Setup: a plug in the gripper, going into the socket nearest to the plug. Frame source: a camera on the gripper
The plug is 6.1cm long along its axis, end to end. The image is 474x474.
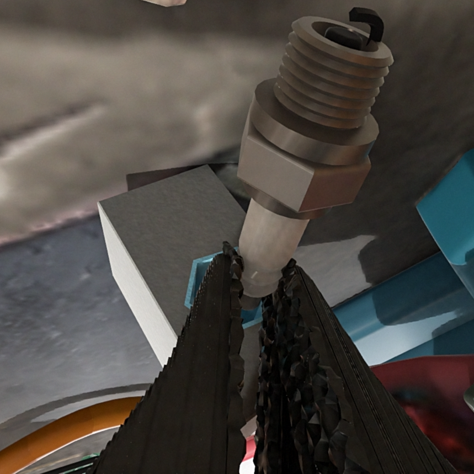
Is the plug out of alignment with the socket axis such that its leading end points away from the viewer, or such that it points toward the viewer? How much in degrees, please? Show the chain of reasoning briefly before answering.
If it were straight, the plug would be seen about 27° from end-on
It's seen about 38° from end-on
Its tail end leans 38 - 27 = 11° away from the viewer, so its leading end points toward the viewer
Answer: toward, 11°
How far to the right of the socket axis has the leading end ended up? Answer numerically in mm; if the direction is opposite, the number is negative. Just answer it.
4.1
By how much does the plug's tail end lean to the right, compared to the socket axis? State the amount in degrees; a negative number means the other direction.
2
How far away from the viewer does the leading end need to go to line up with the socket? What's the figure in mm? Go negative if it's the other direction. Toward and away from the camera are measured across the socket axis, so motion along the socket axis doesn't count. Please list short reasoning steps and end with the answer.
Leading end at [246, 300], socket at [232, 287]
Gap along the axis ≈ 23.8 mm
Pushed straight in, it lands at [233, 341]
Its miss has a component of 51.7 px toward the viewer
Scale that way ≈ 3.45 px/mm
Offset = 51.7 / 3.45 = 15.0 mm
Answer: 15.0
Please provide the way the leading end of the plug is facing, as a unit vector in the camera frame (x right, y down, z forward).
[-0.28, 0.73, 0.62]
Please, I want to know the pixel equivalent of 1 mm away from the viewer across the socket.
3.2
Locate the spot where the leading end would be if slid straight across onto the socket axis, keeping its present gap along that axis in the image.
[244, 240]
